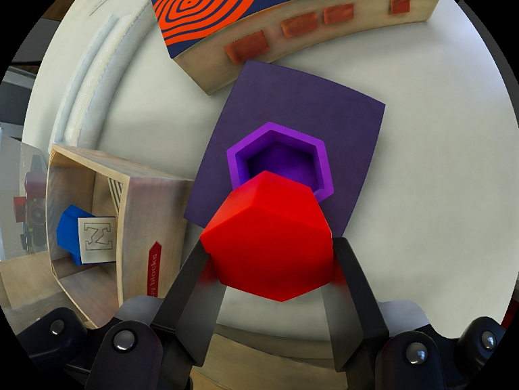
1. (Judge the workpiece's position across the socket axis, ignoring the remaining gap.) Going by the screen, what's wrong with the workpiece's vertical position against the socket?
It's low
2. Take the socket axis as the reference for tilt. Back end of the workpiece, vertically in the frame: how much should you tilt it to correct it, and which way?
18°, up
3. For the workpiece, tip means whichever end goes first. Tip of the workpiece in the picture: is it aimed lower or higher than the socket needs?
higher
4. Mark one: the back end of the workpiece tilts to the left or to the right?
right
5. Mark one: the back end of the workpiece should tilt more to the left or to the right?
left
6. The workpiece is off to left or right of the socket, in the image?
Left
